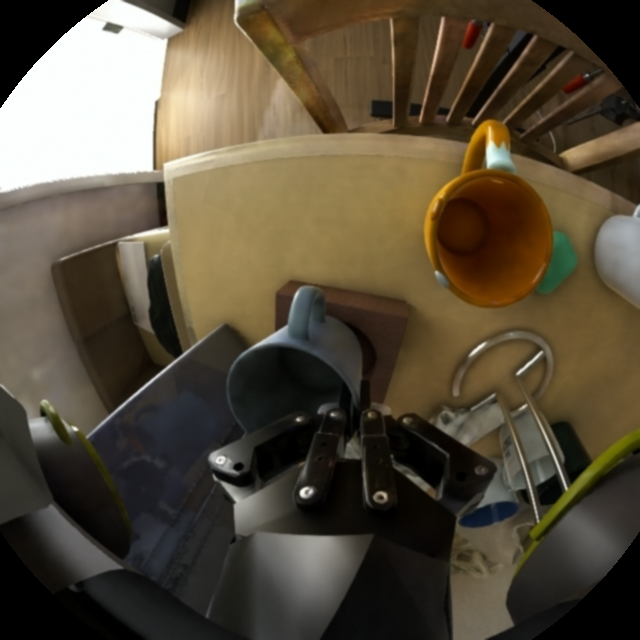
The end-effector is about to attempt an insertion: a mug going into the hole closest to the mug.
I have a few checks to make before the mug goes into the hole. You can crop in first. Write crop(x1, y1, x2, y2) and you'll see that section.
crop(240, 270, 450, 480)
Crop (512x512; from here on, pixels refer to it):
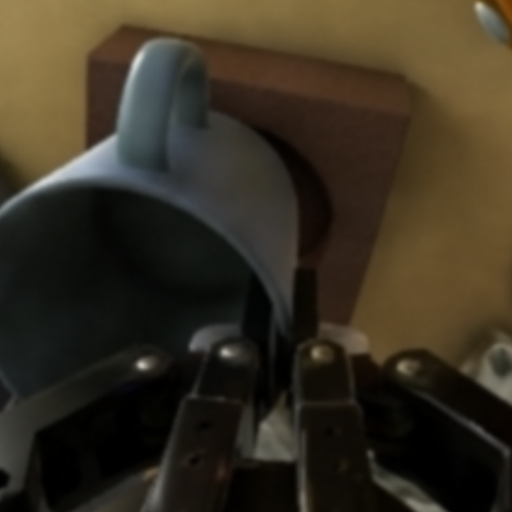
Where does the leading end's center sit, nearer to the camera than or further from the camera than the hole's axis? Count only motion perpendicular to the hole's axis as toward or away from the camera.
Nearer
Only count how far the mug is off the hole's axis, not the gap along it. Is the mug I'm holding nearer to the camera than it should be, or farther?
It's nearer than it should be.
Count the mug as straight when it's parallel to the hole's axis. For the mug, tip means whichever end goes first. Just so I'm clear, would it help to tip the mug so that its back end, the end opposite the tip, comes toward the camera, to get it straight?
No
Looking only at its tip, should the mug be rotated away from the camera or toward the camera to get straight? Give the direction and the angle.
Toward the camera, 10°
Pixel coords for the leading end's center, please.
(193, 208)
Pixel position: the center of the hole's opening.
(225, 217)
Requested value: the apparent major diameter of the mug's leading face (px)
206
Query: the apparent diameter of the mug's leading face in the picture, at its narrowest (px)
183
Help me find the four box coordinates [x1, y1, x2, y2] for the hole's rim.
[122, 120, 332, 298]
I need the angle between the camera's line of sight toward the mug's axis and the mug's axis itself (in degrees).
26
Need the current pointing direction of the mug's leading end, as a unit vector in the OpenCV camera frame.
[0.22, -0.26, 0.94]
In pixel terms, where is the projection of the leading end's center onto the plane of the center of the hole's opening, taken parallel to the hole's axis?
(201, 192)
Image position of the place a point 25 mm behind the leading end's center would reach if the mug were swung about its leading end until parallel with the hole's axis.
(175, 246)
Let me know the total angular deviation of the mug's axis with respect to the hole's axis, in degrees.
10
